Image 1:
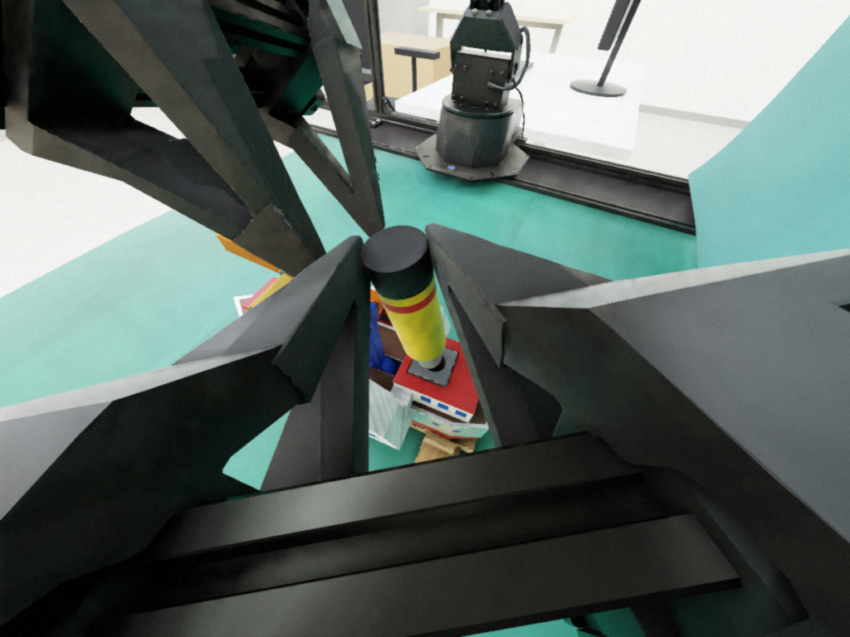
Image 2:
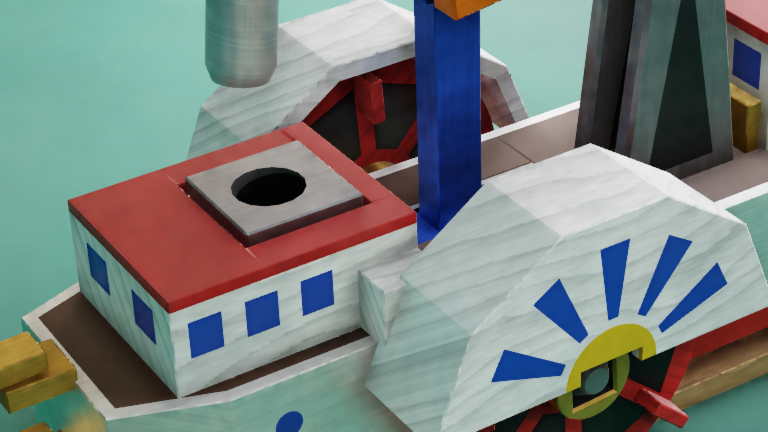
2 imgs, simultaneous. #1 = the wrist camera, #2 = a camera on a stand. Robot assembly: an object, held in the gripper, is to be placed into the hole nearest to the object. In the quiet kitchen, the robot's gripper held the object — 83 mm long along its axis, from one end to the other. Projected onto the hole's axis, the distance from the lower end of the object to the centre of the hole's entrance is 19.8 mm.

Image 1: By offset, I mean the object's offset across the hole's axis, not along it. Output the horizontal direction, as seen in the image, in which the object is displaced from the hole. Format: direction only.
left
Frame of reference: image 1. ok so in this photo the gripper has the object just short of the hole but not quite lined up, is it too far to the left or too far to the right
too far to the left
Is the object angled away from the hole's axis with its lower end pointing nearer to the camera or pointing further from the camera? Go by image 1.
further
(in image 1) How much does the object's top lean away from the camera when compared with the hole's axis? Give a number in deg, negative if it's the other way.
-3
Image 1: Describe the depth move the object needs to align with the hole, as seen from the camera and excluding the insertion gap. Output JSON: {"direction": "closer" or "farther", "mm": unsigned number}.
{"direction": "farther", "mm": 9}
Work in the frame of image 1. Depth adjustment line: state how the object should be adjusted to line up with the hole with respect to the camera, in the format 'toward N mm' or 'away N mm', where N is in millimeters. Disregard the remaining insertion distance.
away 9 mm
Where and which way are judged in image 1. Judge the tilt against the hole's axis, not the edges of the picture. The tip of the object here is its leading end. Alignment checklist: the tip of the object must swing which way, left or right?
left
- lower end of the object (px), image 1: (430, 359)
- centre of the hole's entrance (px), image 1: (434, 361)
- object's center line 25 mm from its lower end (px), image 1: (423, 338)
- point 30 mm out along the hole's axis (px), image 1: (437, 337)
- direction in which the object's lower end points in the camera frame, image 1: [0.16, 0.56, 0.82]
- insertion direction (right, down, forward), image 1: [-0.03, 0.59, 0.81]
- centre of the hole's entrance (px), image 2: (268, 186)
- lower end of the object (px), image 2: (240, 78)
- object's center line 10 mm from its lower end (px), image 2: (241, 29)
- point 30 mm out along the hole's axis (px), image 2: (258, 50)
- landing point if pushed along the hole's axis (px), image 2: (248, 166)
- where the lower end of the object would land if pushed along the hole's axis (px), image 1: (429, 373)
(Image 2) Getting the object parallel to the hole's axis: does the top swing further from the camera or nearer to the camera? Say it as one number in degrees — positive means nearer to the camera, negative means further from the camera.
9
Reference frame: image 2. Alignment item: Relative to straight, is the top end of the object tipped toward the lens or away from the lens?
The top end is tipped 9° away from the lens.
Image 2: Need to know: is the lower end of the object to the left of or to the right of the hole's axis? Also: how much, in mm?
4 mm left
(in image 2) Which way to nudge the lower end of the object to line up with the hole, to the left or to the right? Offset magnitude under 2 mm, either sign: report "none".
right
